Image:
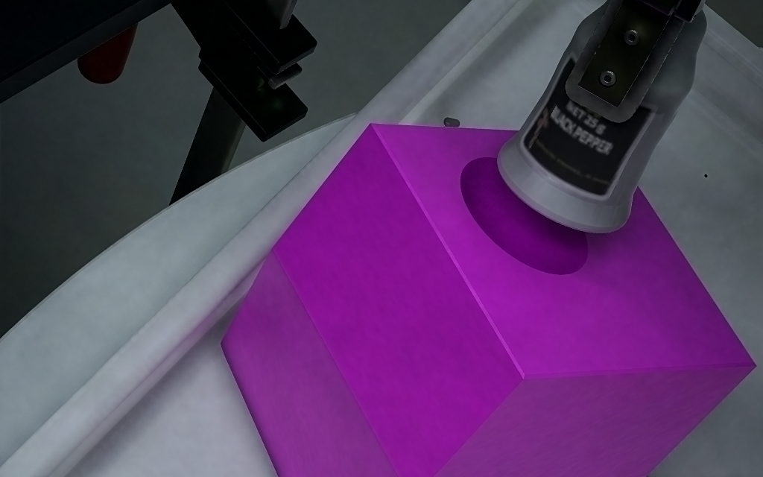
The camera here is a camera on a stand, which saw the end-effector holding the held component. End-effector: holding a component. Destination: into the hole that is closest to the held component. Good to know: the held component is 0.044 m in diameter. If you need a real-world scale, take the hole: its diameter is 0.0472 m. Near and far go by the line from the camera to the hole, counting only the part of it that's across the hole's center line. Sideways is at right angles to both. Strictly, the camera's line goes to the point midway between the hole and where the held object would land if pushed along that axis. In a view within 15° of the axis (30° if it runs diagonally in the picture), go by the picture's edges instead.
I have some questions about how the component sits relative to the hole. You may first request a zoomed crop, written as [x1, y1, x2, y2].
[390, 80, 670, 360]
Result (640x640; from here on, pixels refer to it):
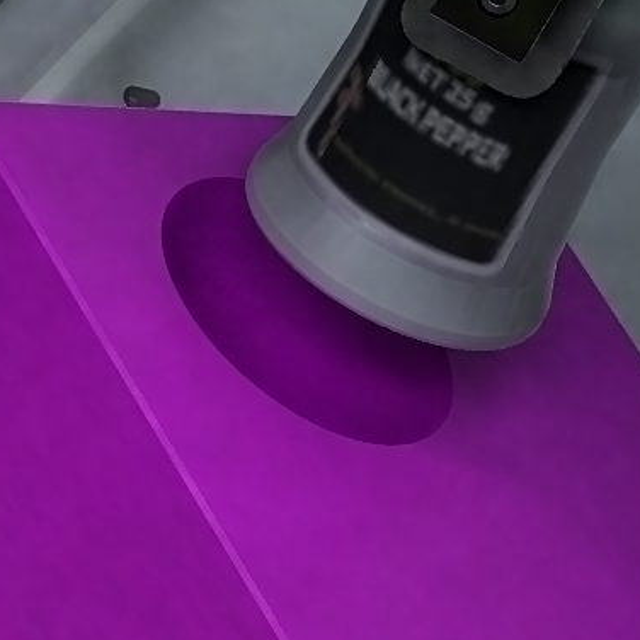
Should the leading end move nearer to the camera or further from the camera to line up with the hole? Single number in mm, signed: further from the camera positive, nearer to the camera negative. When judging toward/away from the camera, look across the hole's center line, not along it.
-4.4
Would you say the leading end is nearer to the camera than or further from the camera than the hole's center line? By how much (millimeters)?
Further, 4.4 mm
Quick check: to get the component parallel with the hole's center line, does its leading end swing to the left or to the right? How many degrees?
Left, 11 degrees
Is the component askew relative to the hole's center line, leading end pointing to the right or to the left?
Right
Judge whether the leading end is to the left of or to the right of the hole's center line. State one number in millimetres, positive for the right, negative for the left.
+3.2
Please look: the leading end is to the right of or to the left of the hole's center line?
Right
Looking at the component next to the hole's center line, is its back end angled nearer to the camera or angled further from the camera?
Further
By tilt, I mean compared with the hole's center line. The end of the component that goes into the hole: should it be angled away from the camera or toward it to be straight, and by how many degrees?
Away from the camera, 3°
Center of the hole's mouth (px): [308, 309]
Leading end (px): [391, 250]
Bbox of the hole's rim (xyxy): [161, 177, 452, 445]
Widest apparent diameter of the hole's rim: 353 px
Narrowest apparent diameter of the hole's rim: 180 px
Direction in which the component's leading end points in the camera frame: [-0.40, 0.77, 0.49]
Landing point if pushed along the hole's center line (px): [337, 312]
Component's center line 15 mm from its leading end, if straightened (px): [457, 175]
